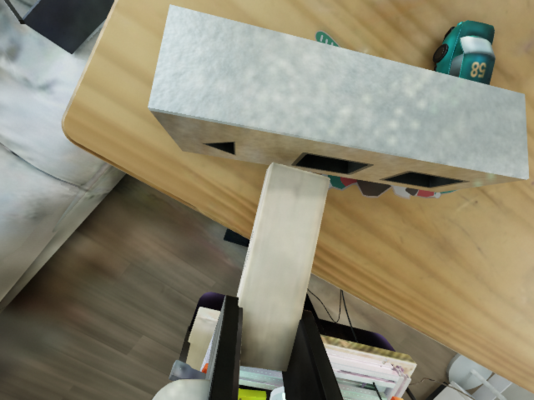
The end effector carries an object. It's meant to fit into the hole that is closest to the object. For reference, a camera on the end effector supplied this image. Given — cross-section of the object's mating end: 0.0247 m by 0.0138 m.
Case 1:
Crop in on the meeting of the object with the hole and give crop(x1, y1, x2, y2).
crop(160, 70, 490, 400)
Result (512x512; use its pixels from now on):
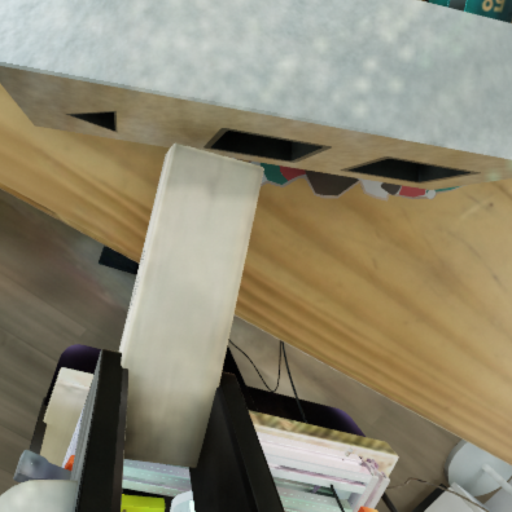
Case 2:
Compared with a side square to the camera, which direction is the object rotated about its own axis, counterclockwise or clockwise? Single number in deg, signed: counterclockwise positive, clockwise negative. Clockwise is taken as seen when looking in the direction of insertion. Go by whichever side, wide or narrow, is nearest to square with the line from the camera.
-15
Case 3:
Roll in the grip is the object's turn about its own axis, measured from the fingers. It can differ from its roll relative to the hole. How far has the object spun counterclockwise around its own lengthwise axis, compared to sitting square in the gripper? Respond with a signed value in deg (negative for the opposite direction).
2
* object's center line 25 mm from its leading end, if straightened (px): (203,250)
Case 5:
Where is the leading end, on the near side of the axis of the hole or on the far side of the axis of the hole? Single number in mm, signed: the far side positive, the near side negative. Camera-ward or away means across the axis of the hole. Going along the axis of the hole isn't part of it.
-5.5
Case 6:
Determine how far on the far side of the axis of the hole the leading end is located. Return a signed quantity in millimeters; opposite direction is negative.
-5.5
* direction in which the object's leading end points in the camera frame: [0.23, -0.97, 0.08]
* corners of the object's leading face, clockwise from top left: (174,141), (265,166), (244,174), (165,153)
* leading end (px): (212,159)
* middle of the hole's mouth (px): (262,147)
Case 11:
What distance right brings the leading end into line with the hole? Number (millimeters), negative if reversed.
13.4
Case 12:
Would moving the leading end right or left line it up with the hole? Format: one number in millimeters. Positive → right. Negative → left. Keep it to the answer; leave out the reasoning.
13.4
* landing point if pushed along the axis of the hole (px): (214,138)
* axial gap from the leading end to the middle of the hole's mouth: 6.0 mm
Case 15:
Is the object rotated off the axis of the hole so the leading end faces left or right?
right
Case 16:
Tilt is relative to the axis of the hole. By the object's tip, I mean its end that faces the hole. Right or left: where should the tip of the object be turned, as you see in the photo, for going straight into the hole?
left
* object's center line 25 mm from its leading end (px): (192,248)
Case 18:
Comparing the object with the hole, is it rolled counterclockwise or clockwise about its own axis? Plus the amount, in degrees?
1° clockwise
